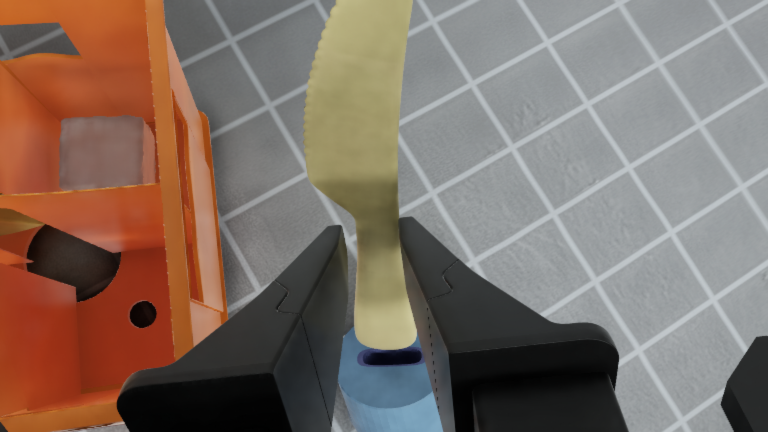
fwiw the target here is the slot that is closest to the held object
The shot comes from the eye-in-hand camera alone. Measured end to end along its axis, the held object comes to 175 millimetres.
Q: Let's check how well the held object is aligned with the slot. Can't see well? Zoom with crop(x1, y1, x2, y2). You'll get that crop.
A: crop(250, 130, 550, 430)
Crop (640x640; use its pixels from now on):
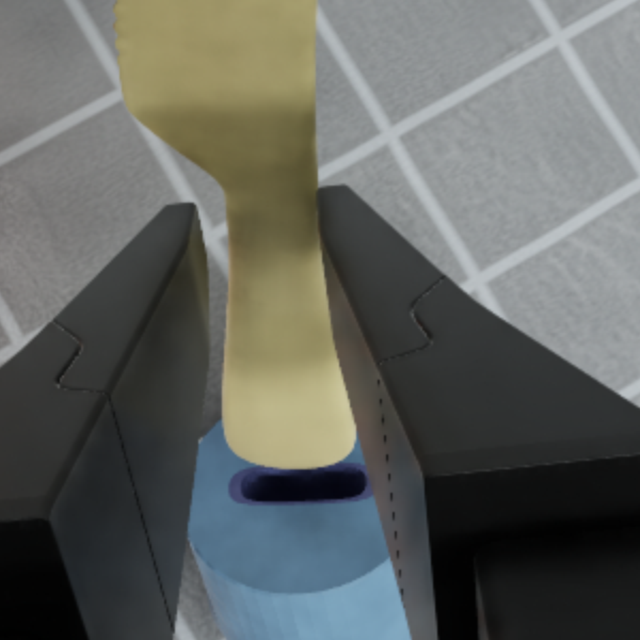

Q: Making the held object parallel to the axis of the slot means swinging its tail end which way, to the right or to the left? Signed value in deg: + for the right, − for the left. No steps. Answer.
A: -3

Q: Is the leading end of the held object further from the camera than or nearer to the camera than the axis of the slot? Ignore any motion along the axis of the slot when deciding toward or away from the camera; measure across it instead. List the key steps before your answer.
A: Leading end at (293, 461), slot at (303, 483)
Gap along the axis ≈ 13.8 mm
Pushed straight in, it lands at (304, 504)
Its miss has a component of 21.2 px nearer to the camera
Scale that way ≈ 4.57 px/mm
Offset = 21.2 / 4.57 = 4.6 mm
Final answer: nearer

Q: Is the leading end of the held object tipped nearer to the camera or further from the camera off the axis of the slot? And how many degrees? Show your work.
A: If it were straight, the held object would be seen about 36° from end-on
It's seen about 21° from end-on
Its tail end leans 36 - 21 = 15° nearer to the camera, so its leading end points further from the camera
Final answer: further, 15°
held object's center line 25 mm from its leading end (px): (287, 404)
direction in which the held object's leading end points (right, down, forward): [0.04, 0.53, 0.85]
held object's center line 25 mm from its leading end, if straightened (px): (271, 373)
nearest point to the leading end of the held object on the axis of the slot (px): (292, 439)
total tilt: 15°
